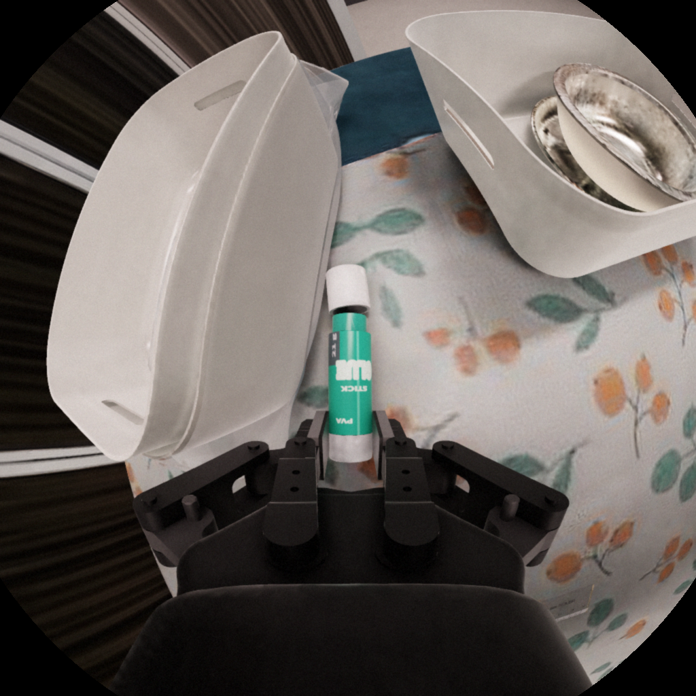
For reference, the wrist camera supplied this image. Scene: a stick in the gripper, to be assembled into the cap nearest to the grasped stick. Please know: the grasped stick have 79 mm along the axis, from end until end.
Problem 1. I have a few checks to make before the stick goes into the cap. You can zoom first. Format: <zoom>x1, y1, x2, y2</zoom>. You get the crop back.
<zoom>290, 280, 460, 450</zoom>
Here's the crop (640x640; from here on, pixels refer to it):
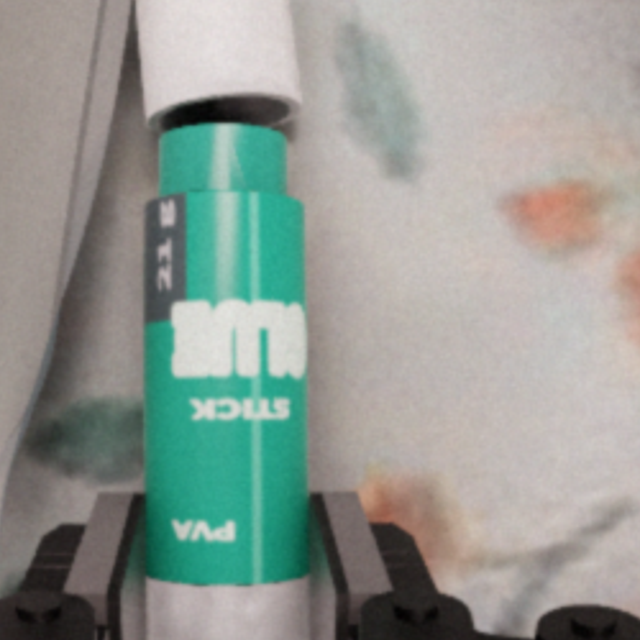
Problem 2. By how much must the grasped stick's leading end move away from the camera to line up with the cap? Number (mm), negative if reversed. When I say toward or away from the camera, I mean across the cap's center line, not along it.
2
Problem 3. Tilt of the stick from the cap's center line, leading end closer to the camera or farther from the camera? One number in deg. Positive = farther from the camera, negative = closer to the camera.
0.7
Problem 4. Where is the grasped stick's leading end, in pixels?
(223, 139)
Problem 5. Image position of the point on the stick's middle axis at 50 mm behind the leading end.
(225, 474)
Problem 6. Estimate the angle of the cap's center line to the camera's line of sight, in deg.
74.4°
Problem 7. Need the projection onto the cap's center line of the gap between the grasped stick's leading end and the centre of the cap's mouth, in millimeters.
4 mm
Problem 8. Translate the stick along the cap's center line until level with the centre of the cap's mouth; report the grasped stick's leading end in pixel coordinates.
(220, 114)
